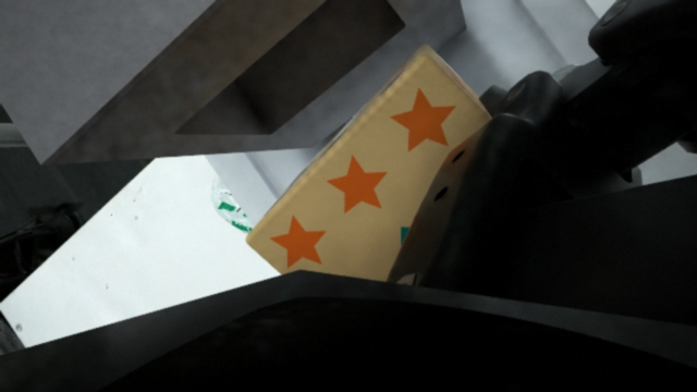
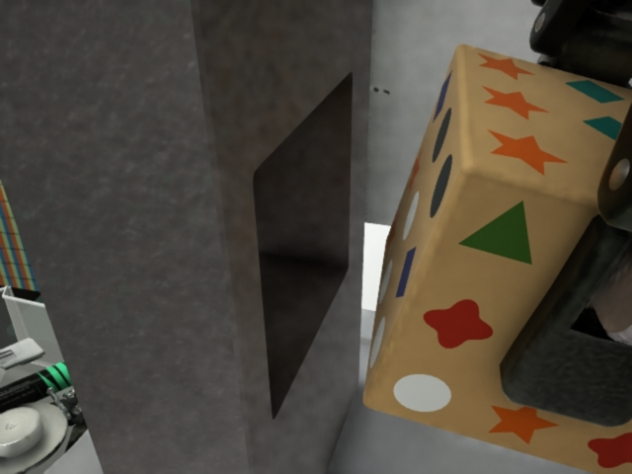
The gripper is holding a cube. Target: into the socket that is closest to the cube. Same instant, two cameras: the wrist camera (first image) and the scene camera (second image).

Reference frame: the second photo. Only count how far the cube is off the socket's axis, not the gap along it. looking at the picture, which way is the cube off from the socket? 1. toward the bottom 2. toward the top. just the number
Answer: 2

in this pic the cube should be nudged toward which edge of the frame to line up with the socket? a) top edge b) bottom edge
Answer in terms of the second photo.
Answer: b

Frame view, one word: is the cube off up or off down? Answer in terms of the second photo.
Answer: up

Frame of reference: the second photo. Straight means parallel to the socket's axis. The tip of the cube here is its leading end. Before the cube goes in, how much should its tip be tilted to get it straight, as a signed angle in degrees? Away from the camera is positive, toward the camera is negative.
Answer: +14°

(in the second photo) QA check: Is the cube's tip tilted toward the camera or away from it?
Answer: The tip is tilted 14° toward the camera.

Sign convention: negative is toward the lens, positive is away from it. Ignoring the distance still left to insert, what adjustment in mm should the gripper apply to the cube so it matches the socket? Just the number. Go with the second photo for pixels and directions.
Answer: 2.5

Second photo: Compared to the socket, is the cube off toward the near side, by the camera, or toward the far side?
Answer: Toward the near side, 2.5 mm.

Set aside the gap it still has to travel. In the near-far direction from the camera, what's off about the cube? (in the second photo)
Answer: It's too near the camera.

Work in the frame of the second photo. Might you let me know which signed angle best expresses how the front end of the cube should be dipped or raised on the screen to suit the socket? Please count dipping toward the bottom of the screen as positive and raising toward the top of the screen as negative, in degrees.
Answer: +7°

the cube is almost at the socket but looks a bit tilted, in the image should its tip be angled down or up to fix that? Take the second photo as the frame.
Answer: its tip should be angled down.
